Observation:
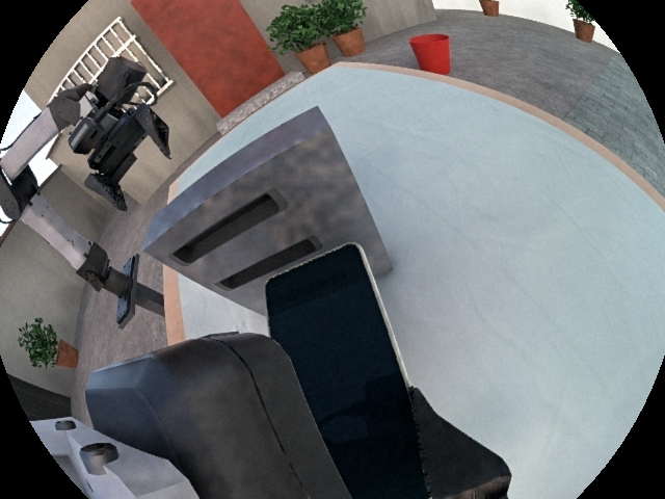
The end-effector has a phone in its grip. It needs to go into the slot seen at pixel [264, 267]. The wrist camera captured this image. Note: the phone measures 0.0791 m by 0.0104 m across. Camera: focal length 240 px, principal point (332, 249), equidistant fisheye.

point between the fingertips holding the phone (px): (346, 413)
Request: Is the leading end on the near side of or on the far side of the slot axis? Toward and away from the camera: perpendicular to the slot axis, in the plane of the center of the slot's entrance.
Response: near side
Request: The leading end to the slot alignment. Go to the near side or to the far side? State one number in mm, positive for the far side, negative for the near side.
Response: 8.1
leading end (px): (309, 262)
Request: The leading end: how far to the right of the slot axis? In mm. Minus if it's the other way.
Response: 33.8
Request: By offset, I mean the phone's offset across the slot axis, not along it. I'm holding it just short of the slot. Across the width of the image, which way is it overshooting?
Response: To the right.
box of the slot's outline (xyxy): [219, 240, 315, 288]
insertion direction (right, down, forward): [-0.23, -0.78, 0.59]
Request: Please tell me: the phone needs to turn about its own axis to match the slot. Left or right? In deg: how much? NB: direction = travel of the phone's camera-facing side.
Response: left, 0.5°
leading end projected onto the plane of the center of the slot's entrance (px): (307, 254)
